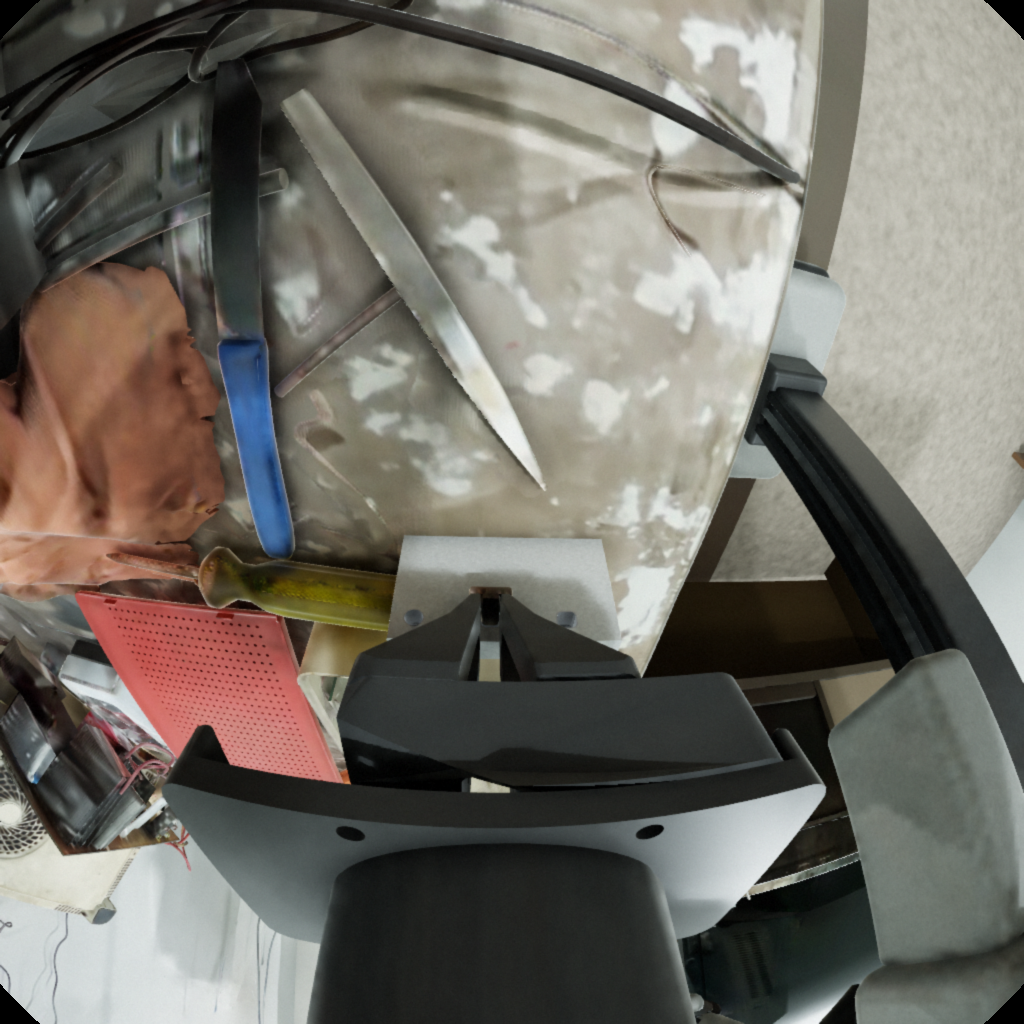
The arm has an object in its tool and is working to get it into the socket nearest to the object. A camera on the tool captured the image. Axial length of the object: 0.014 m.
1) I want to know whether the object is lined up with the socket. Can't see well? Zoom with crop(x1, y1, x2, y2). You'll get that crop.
crop(440, 580, 540, 680)
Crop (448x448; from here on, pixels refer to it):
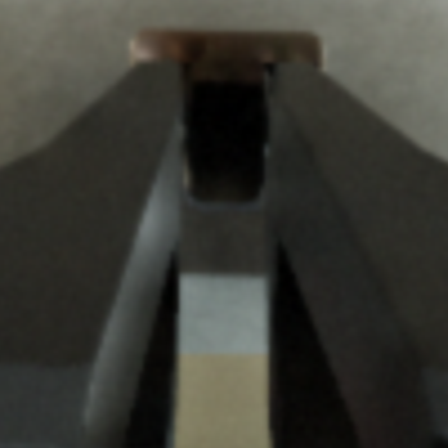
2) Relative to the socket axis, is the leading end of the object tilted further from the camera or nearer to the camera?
nearer
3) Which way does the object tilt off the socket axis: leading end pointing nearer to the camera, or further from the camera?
nearer
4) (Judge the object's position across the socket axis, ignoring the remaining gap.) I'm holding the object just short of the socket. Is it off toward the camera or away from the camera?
It's off toward the camera.
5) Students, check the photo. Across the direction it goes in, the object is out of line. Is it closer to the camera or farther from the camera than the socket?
Closer
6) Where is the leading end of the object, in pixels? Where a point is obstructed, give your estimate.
(223, 182)
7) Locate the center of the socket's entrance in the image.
(226, 176)
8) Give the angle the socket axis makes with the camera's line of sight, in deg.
34 degrees
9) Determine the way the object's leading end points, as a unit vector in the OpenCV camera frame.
[-0.06, 0.81, 0.58]
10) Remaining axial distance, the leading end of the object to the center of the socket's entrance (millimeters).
6 mm
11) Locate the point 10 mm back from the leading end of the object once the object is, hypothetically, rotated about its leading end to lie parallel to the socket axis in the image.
(226, 104)
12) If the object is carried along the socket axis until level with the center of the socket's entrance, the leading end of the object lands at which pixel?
(222, 227)
